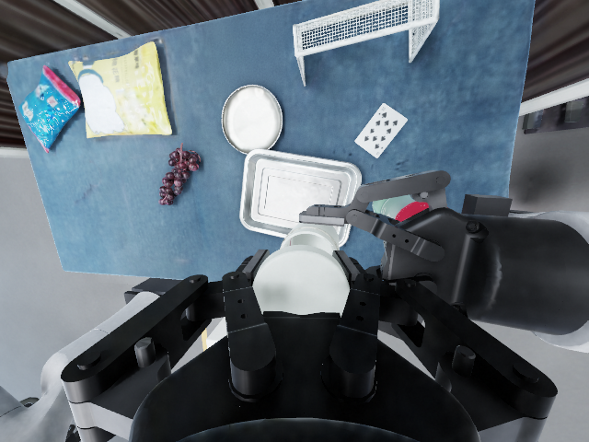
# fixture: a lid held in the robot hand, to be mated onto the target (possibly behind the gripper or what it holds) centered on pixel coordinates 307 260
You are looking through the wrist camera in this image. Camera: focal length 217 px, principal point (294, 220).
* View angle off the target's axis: 25°
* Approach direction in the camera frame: [0.21, -0.22, 0.95]
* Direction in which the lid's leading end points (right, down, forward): [0.03, -0.23, 0.97]
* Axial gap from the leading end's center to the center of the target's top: 0.0391 m
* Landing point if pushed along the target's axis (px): (310, 260)
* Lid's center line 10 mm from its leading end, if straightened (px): (297, 297)

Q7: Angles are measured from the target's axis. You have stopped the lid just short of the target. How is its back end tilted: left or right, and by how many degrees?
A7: Right, 10°

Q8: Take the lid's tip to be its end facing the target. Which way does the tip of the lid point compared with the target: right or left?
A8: Left
